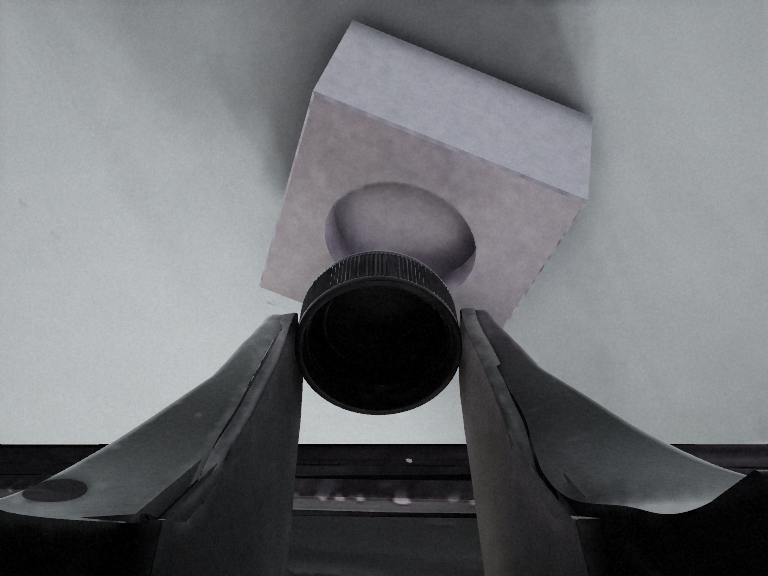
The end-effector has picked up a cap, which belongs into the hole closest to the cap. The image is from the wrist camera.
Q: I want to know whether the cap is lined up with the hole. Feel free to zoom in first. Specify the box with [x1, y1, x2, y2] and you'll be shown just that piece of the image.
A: [220, 120, 530, 430]
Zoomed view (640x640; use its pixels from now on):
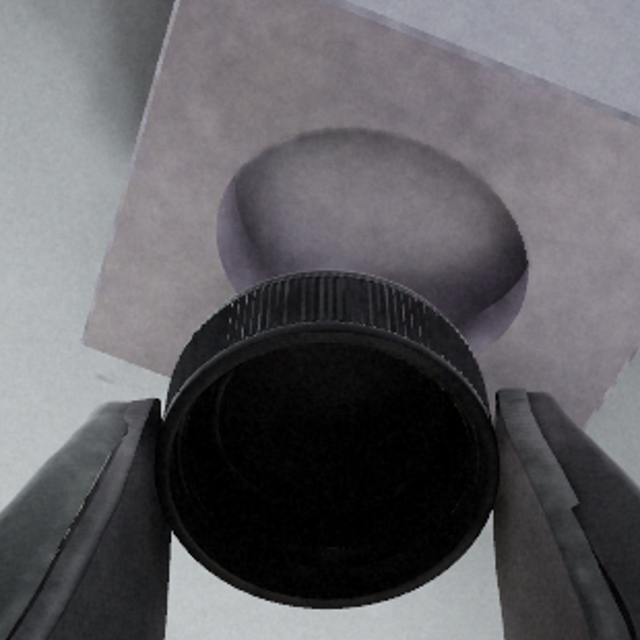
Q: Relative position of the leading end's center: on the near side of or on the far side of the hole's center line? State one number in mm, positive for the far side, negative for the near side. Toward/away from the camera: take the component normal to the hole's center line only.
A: 1.6
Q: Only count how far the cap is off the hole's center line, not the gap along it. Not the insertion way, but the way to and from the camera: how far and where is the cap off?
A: 1.6 mm too far from the camera
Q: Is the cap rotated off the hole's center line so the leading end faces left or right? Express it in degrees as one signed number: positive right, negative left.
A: -10
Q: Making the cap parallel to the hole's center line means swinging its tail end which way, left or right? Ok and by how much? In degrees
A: Left, 10 deg
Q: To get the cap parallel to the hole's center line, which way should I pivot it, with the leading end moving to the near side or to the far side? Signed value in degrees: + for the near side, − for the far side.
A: 15
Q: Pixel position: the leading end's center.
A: (327, 399)
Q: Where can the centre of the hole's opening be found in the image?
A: (369, 259)
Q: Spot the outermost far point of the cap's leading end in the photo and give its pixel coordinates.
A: (295, 519)
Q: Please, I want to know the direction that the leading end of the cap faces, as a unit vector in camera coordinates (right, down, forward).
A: [-0.01, -0.52, 0.85]
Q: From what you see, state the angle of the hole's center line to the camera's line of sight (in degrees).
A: 42 deg
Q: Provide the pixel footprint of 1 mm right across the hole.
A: 9.9
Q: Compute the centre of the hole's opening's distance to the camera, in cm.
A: 16.4 cm
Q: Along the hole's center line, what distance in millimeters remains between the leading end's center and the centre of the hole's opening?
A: 18.7 mm
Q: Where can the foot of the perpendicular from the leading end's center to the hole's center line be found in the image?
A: (328, 387)
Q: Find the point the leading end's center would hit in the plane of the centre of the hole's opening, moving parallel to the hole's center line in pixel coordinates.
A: (368, 270)
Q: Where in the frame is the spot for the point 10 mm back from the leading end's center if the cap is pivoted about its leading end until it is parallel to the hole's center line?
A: (302, 477)
